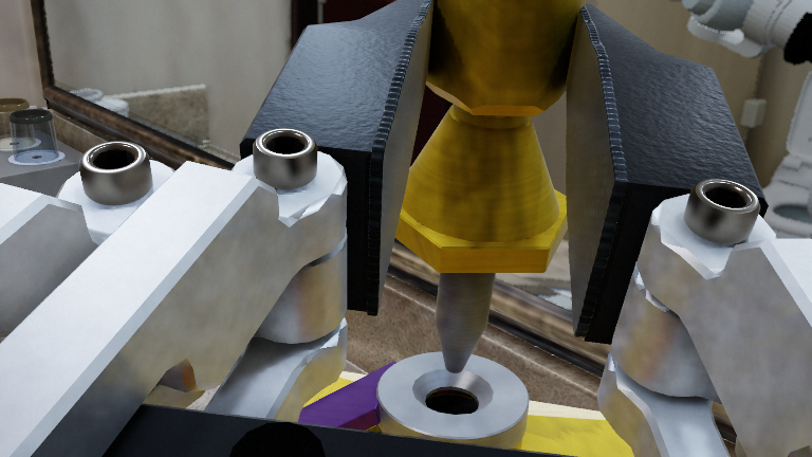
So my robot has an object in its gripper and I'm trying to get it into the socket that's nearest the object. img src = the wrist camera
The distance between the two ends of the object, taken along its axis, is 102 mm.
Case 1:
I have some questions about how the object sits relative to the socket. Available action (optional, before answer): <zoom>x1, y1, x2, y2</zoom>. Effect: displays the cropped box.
<zoom>300, 200, 530, 430</zoom>
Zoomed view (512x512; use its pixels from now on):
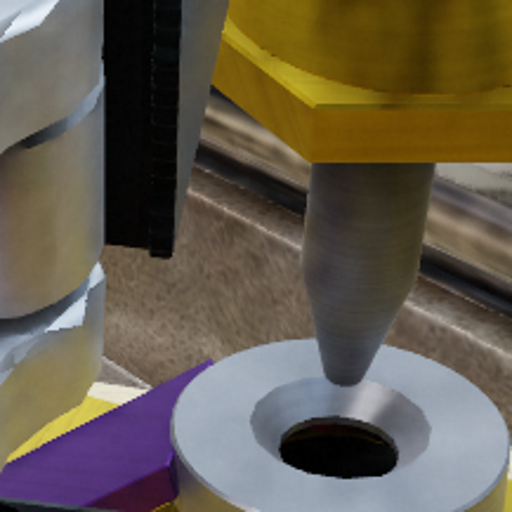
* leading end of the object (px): [343, 372]
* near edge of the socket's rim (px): [336, 474]
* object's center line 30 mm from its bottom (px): [384, 86]
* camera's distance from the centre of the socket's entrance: 15.7 cm
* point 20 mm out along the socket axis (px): [354, 223]
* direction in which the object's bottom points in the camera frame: [-0.07, 0.85, 0.52]
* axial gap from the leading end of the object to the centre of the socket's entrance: 4.4 mm
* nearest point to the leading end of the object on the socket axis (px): [343, 382]
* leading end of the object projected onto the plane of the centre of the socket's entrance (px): [340, 414]
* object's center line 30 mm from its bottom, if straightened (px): [365, 56]

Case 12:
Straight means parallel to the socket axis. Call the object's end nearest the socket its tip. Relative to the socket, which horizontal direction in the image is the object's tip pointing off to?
Left

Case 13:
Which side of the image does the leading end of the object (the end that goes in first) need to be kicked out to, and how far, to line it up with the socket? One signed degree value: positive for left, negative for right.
-3.2°

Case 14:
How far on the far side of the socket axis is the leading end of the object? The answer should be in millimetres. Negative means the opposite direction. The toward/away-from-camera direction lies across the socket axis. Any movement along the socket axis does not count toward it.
1.6

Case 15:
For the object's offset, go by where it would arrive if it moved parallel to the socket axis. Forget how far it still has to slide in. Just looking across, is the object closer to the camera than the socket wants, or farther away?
farther away

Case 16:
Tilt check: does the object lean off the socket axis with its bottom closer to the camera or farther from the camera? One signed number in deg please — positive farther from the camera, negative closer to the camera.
9.5
